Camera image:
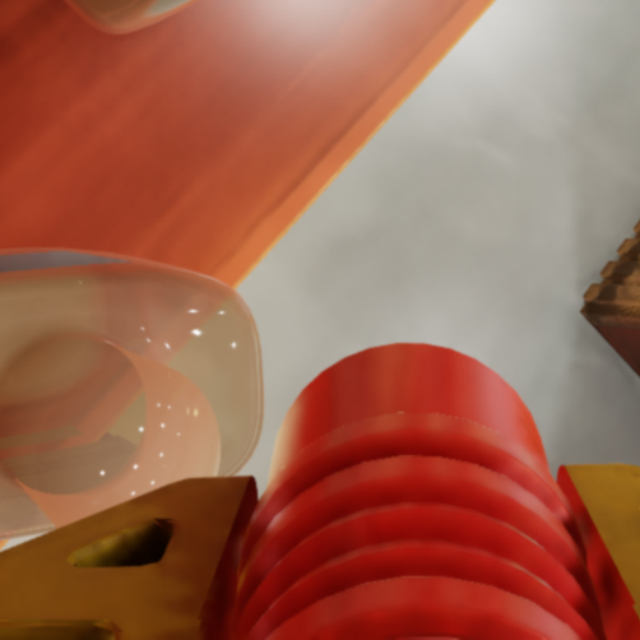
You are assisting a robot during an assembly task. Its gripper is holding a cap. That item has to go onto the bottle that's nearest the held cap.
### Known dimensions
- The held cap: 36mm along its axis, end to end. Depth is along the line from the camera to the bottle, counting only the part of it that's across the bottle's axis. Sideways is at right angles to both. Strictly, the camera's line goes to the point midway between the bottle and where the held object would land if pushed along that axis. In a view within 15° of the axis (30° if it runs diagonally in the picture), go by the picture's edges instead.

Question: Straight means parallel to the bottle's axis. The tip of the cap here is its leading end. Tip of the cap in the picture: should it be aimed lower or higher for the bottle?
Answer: lower
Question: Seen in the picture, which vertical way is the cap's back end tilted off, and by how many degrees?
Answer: Down, 26°
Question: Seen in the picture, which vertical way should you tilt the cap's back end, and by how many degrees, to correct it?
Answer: Up, 26°
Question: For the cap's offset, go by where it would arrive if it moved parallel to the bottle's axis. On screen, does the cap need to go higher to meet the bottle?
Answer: No
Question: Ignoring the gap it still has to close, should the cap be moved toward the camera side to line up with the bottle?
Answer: Yes
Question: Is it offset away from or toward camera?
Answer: Away
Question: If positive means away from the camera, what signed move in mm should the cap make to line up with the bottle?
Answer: -8.6 mm
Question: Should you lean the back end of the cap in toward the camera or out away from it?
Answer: away
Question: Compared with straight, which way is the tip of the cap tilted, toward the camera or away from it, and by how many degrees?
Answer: Away from the camera, 14°
